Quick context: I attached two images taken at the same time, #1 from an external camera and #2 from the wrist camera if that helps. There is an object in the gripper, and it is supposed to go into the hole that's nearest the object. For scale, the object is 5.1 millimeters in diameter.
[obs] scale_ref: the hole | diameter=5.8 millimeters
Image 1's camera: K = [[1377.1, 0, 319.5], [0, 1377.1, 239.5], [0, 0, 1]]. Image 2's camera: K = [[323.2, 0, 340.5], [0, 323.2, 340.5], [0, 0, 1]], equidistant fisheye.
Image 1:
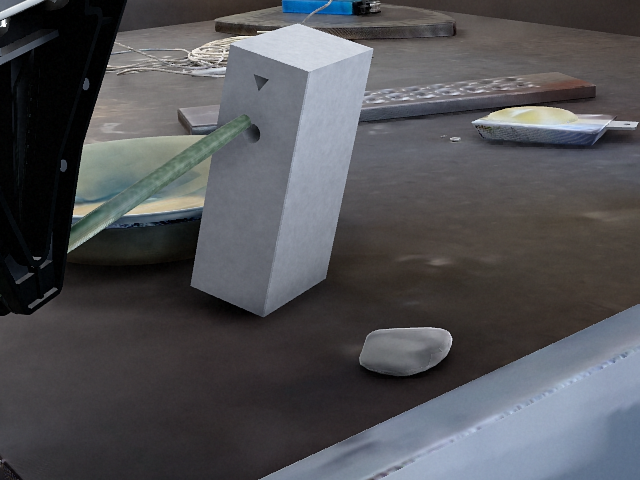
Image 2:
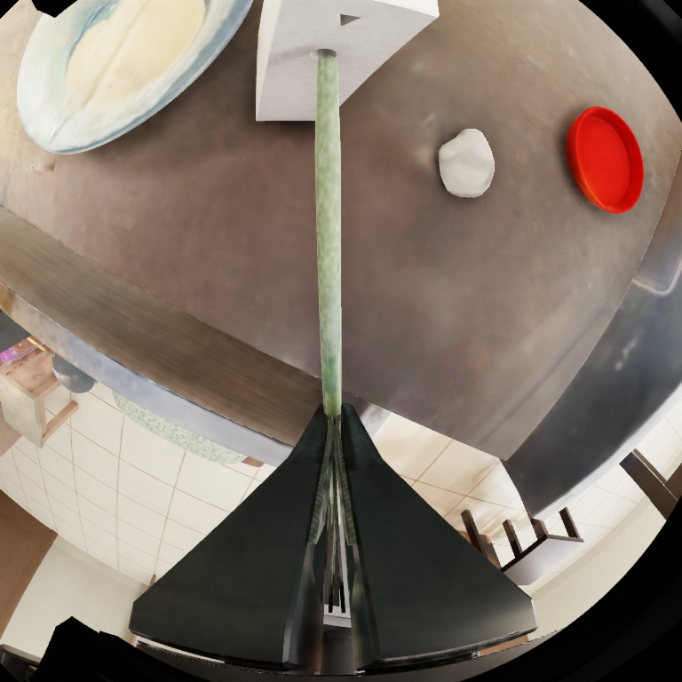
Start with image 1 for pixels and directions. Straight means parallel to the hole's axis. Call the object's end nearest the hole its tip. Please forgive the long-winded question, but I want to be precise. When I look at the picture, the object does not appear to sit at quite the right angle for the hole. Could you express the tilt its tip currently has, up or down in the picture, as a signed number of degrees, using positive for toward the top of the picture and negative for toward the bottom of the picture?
+8°
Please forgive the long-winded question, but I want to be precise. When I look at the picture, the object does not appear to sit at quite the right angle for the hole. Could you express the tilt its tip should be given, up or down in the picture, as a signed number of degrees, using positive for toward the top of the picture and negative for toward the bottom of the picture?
-8°
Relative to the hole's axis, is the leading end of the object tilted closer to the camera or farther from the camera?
closer
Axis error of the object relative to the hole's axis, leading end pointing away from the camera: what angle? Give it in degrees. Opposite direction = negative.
-4
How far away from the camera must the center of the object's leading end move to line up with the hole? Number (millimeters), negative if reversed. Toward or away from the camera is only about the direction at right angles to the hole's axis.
2.4
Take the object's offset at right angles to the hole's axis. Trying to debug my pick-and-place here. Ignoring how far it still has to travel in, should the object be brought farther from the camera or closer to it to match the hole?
Farther
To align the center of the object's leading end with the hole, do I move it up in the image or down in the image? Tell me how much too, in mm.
down, 4.0 mm
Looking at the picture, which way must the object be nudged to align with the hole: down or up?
Down
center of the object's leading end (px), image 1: [246, 119]
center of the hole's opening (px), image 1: [251, 133]
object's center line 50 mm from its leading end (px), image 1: [144, 188]
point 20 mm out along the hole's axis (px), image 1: [212, 148]
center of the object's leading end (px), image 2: [327, 56]
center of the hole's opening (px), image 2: [323, 54]
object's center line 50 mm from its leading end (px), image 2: [329, 280]
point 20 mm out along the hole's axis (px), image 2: [324, 134]
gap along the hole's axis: 3.1 mm
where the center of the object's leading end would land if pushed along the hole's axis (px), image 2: [327, 44]
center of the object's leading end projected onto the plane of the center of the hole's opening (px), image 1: [252, 117]
